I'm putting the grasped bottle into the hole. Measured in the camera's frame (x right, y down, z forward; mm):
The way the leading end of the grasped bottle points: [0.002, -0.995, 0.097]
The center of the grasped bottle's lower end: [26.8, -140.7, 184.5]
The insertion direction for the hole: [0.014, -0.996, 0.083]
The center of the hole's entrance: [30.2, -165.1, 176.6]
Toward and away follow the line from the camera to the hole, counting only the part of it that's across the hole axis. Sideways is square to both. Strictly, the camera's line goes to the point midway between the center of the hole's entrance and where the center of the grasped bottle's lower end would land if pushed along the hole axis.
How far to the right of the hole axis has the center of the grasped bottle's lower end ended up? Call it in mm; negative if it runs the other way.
-5
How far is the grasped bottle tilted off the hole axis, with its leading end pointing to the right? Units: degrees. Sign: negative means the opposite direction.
-1
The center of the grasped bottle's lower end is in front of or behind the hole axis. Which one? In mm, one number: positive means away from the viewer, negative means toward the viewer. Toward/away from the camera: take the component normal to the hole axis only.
9
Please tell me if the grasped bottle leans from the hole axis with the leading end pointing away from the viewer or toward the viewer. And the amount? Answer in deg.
away, 1 deg
